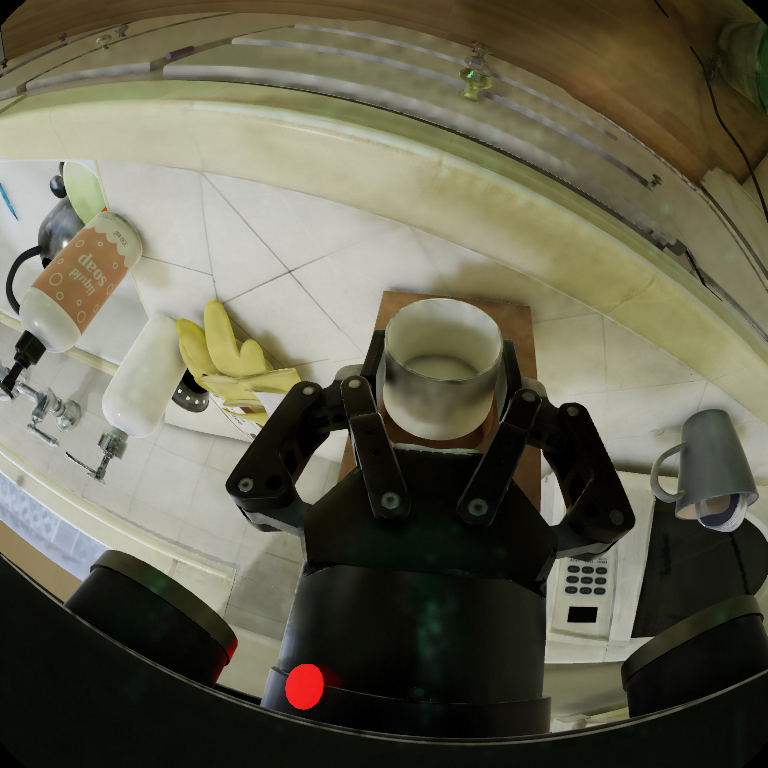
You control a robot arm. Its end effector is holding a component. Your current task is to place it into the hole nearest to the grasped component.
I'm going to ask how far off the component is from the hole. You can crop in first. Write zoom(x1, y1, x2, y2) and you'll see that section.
zoom(350, 290, 590, 530)
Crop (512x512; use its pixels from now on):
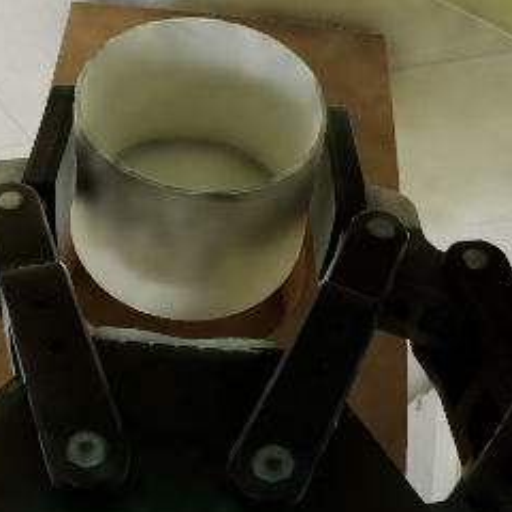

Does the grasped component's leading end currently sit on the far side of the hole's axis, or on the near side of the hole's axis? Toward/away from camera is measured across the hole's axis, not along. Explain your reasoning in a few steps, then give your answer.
Leading end at [186, 225], hole at [182, 252]
Gap along the axis ≈ 4.9 mm
Pushed straight in, it lands at [185, 234]
Its miss has a component of 18.1 px to the far side
Scale that way ≈ 3.21 px/mm
Offset = 18.1 / 3.21 = 5.6 mm
So: Far side

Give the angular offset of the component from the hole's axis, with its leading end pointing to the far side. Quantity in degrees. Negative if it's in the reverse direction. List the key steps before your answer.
If it were straight, the component would be seen about 31° from end-on
It's seen about 30° from end-on
Its rear end leans 31 - 30 = 1° to the near side, so its leading end points to the far side
So: 1
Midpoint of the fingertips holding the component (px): [196, 118]
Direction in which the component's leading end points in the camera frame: [0.07, 0.52, 0.85]
